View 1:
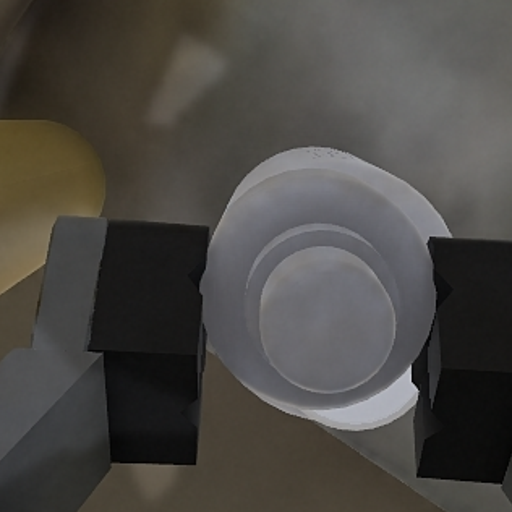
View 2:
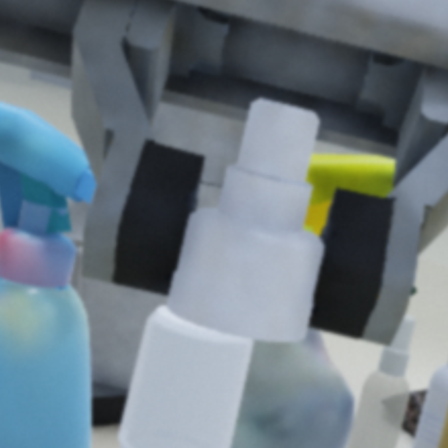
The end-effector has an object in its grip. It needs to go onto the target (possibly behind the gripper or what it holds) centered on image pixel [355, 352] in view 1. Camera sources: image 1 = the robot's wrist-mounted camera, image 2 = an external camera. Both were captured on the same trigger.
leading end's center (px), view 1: (312, 274)
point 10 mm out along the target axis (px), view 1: (362, 370)
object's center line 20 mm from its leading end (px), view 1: (320, 302)
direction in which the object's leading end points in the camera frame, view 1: [0.01, -0.07, 1.00]
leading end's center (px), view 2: (236, 320)
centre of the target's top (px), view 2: (203, 319)
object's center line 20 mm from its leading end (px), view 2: (266, 195)
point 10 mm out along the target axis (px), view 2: (217, 259)
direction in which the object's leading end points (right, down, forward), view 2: [-0.24, 0.96, 0.14]
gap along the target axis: 3 mm
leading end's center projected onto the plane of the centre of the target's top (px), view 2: (232, 337)
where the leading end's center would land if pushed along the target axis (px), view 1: (311, 271)

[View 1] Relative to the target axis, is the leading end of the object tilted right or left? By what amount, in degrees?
0.2° left

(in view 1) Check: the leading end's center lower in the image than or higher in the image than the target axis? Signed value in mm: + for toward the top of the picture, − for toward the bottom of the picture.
8
